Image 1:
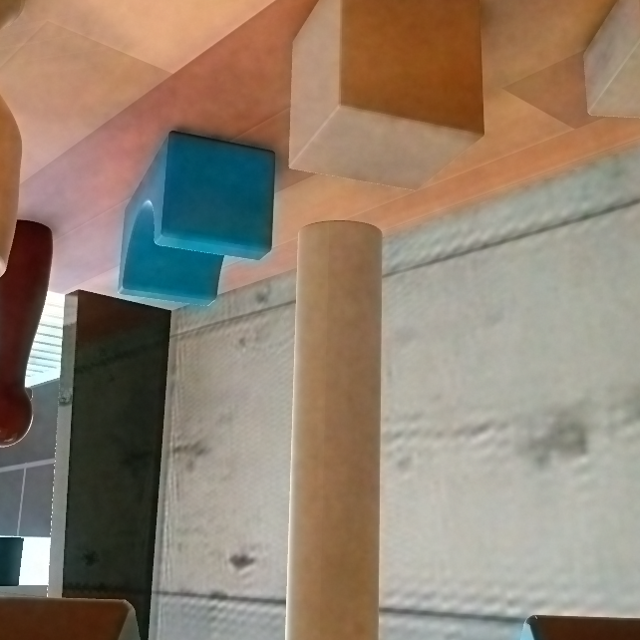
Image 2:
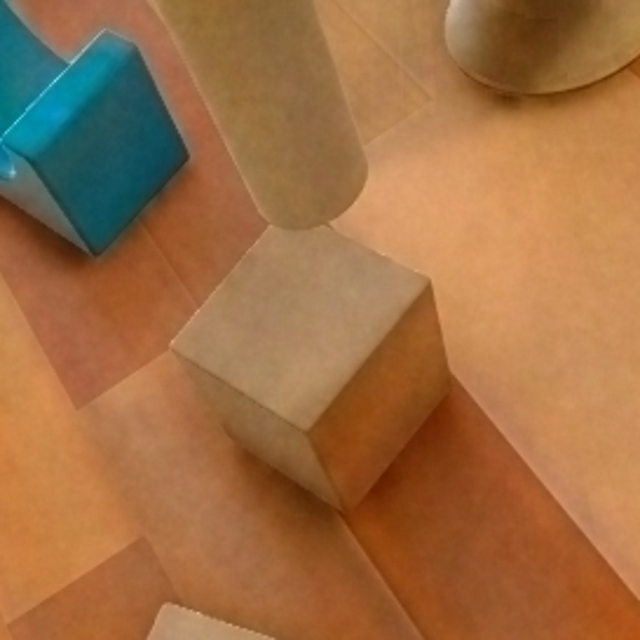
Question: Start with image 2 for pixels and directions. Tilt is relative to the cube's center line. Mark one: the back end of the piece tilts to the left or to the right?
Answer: left
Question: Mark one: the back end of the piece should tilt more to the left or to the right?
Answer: right
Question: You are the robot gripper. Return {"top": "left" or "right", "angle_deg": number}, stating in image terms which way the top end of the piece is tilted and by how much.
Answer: {"top": "left", "angle_deg": 4}
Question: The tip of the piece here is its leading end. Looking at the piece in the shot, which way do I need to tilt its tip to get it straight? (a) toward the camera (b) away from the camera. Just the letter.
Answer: b
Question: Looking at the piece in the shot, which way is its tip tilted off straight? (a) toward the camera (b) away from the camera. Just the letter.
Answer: a
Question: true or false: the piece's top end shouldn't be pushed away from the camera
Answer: true
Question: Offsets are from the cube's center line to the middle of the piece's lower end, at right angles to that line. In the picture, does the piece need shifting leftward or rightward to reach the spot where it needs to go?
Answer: It needs shifting leftward.
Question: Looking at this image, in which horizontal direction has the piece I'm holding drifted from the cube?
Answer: To the right.
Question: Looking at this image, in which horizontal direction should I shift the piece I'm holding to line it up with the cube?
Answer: To the left.
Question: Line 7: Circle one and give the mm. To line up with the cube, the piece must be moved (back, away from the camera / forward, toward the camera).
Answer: Forward, toward the camera, 4 mm
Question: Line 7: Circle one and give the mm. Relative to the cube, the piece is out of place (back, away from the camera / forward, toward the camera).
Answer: Back, away from the camera, 4 mm
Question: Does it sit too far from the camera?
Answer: Yes.
